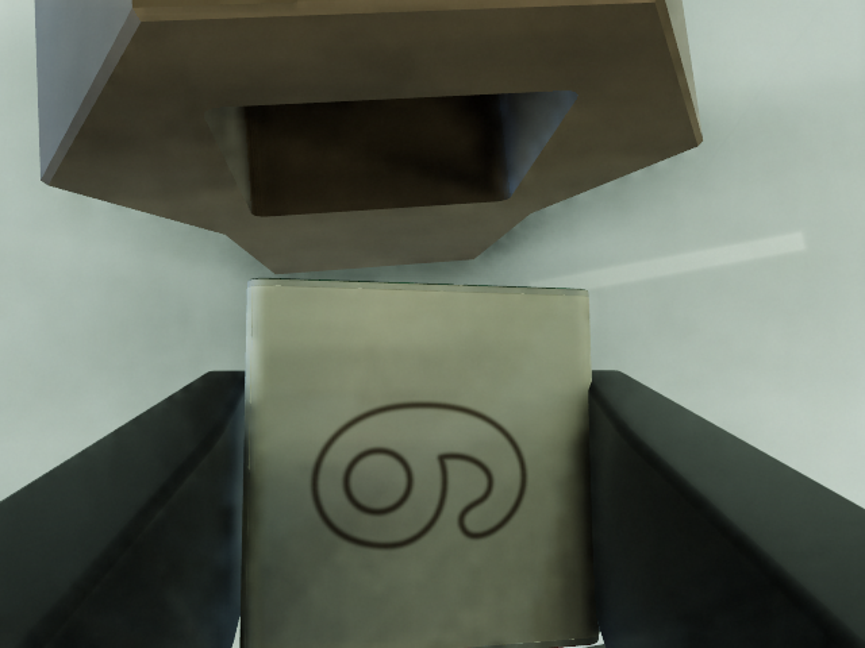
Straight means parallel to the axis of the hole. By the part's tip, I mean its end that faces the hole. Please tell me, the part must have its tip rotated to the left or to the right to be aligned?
To the left.
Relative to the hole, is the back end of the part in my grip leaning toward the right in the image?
No
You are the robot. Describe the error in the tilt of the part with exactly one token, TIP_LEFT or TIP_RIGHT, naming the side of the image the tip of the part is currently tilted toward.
TIP_RIGHT
